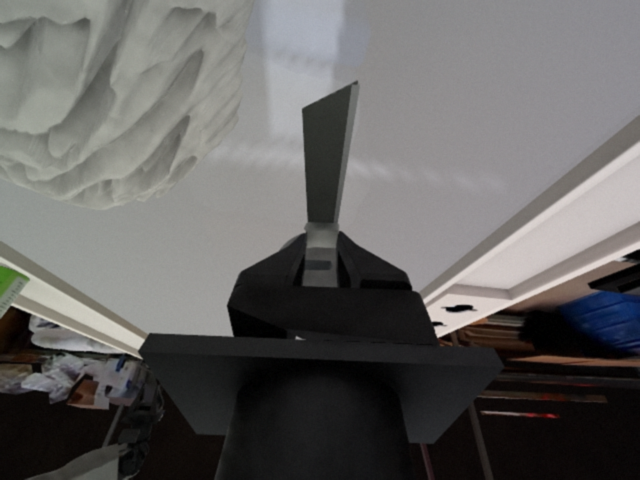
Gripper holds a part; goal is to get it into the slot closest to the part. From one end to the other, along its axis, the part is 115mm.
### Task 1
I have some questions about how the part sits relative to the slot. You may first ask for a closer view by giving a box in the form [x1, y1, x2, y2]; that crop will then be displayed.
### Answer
[220, 120, 420, 320]
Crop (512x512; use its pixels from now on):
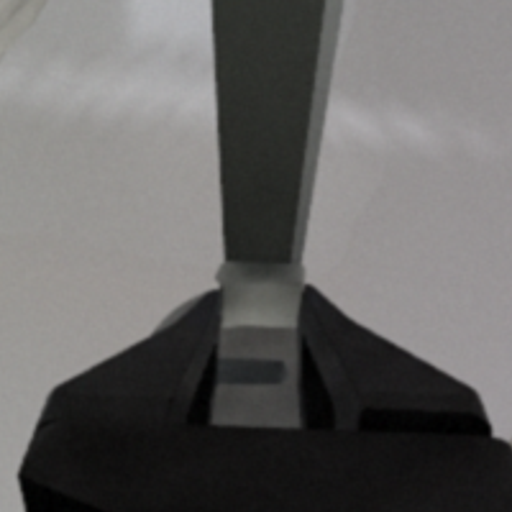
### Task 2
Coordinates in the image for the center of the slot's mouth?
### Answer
(249, 372)
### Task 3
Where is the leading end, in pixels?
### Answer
(260, 320)
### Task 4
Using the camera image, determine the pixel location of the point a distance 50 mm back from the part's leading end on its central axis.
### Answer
(266, 219)
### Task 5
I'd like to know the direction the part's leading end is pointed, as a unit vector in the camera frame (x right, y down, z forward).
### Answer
[-0.02, 0.45, 0.89]
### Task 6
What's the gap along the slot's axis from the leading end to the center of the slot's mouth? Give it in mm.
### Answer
30 mm
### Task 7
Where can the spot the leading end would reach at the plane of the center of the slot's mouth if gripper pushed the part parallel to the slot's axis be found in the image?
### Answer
(256, 372)
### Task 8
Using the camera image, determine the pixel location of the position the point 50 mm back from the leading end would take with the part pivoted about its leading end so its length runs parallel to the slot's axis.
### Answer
(268, 192)
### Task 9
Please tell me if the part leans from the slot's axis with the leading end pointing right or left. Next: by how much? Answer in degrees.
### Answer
0°
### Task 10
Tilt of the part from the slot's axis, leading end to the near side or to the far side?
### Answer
Far side
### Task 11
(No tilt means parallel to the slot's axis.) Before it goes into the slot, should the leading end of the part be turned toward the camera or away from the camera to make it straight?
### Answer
toward
